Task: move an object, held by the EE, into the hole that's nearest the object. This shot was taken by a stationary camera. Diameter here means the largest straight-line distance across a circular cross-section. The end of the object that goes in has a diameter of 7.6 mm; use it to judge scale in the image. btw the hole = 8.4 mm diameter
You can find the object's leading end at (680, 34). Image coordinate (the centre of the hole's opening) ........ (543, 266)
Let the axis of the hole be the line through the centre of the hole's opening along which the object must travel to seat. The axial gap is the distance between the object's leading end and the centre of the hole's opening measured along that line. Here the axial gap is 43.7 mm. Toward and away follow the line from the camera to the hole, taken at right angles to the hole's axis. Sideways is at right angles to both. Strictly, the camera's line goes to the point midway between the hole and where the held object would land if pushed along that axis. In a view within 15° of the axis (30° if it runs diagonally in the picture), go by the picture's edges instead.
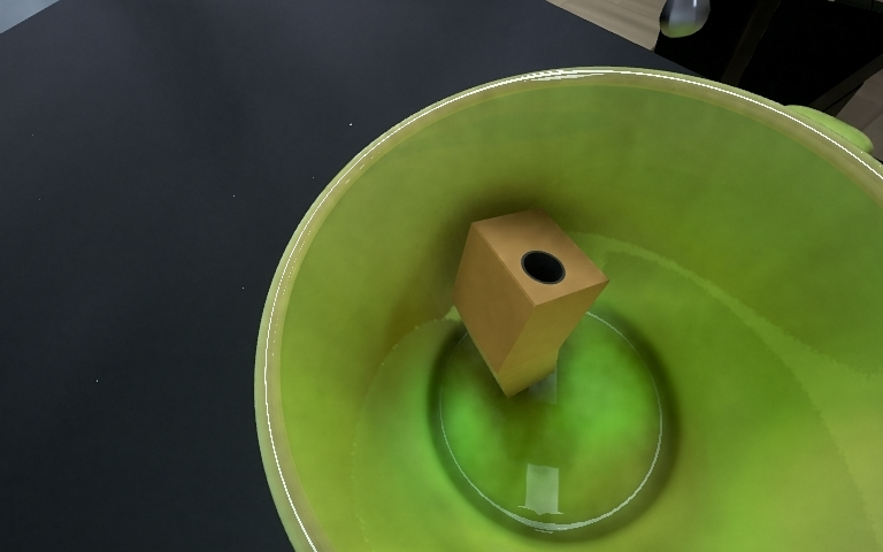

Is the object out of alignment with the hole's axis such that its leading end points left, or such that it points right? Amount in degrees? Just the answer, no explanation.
Right, 23 degrees
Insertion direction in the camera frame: [-0.15, 0.65, 0.74]
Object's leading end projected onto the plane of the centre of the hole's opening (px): (550, 268)
